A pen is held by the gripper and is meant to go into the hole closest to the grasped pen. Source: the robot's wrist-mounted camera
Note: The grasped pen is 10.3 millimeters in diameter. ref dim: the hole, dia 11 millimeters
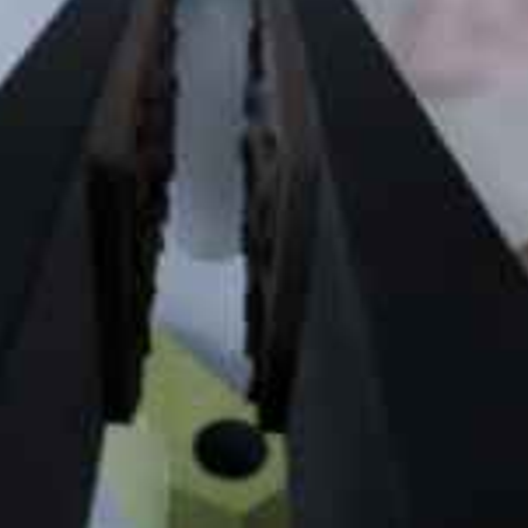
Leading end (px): (211, 249)
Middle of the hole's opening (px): (230, 447)
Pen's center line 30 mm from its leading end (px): (216, 28)
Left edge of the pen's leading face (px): (176, 247)
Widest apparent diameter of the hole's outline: 71 px
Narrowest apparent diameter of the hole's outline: 57 px
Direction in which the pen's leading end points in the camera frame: [-0.01, 0.92, 0.39]
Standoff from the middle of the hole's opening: 34.7 mm
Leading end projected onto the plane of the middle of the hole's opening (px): (209, 447)
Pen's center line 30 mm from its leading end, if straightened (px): (214, 26)
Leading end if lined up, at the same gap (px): (236, 249)
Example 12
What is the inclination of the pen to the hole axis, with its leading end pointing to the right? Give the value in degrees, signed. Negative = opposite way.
0
